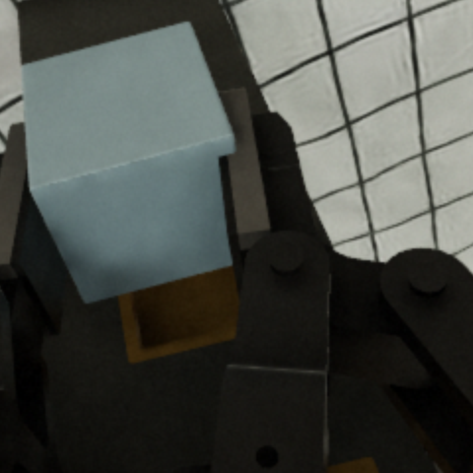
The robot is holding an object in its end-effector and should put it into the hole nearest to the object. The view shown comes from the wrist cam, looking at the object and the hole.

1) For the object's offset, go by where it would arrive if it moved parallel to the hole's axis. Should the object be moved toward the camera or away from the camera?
away from the camera
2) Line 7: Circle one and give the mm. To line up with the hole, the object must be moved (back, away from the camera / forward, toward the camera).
Back, away from the camera, 2.6 mm
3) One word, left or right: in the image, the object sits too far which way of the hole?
left
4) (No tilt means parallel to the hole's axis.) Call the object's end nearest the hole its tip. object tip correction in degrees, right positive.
-2
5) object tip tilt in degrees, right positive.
2
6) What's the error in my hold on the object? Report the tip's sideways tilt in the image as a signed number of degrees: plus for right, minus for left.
2°
